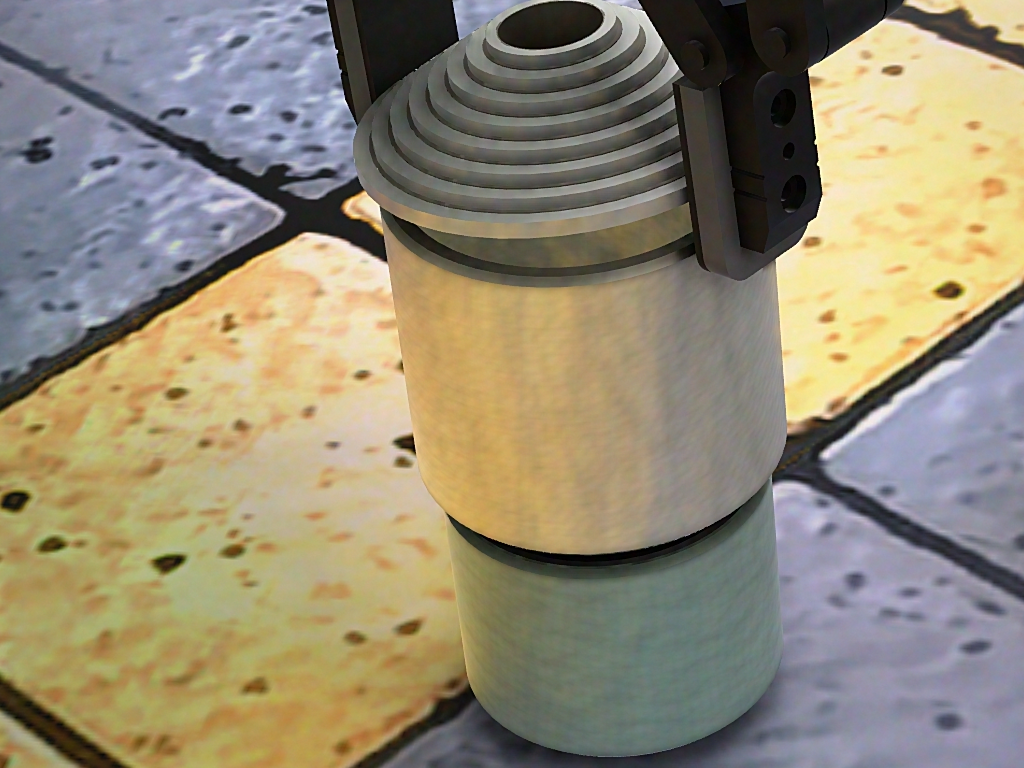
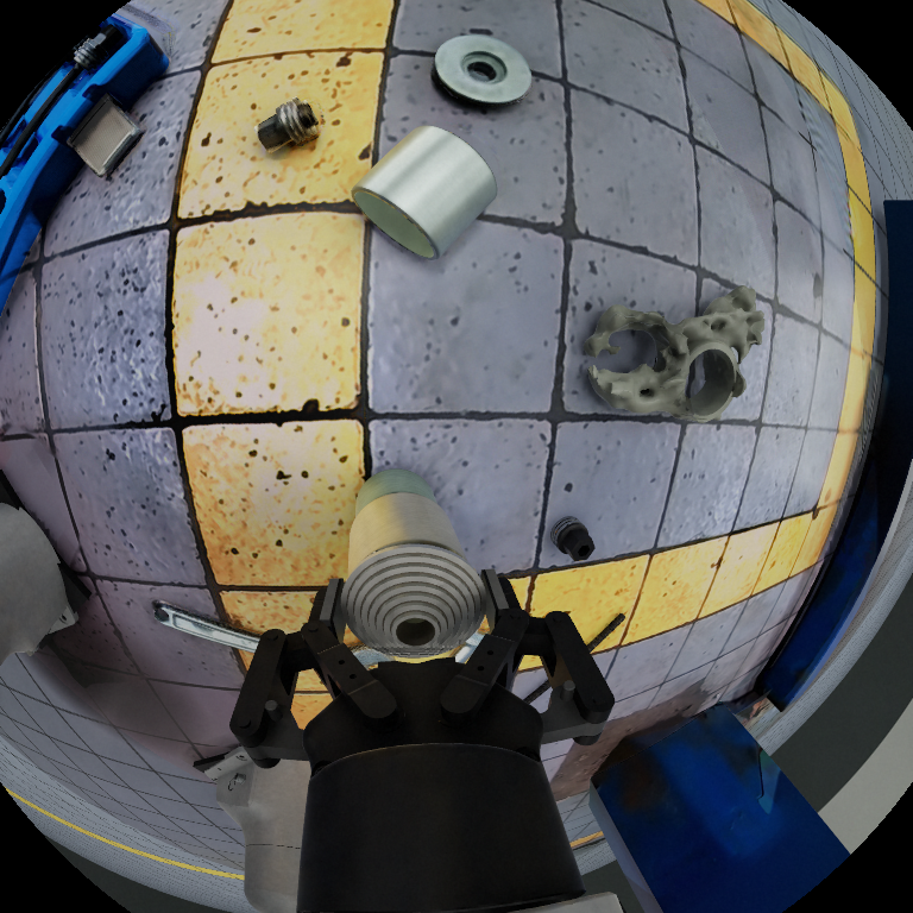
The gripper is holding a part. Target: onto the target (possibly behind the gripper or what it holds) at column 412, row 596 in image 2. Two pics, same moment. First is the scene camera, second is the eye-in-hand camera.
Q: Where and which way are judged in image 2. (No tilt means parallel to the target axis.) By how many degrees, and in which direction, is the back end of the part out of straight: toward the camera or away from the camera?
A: 2.0°, toward the camera
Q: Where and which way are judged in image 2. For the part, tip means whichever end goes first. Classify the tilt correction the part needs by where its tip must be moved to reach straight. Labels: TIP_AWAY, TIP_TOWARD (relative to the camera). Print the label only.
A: TIP_TOWARD
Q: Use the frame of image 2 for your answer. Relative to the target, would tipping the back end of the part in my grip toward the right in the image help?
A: Yes
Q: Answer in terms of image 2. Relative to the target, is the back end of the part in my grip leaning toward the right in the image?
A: No
